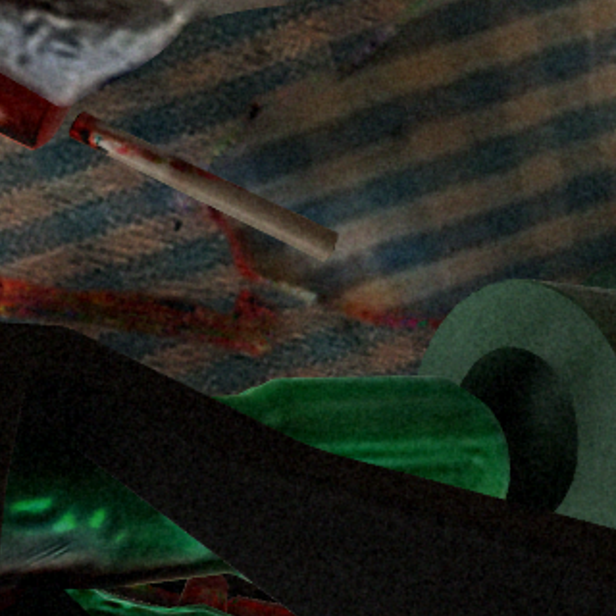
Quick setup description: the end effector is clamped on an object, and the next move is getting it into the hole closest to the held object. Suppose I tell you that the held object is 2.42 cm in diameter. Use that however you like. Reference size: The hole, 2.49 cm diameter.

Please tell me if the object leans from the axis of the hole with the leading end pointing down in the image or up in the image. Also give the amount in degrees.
0°
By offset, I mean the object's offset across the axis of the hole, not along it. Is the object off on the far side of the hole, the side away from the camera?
Yes
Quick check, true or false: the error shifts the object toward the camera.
False
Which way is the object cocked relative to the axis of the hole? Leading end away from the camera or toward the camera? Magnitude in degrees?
0°
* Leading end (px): [469, 460]
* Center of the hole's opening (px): [510, 433]
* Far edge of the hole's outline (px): [451, 439]
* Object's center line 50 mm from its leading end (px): [141, 491]
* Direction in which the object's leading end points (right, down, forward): [0.74, 0.18, 0.65]
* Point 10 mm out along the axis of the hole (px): [462, 436]
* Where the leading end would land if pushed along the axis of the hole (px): [489, 458]
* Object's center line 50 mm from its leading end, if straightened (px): [142, 488]
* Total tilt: 0°
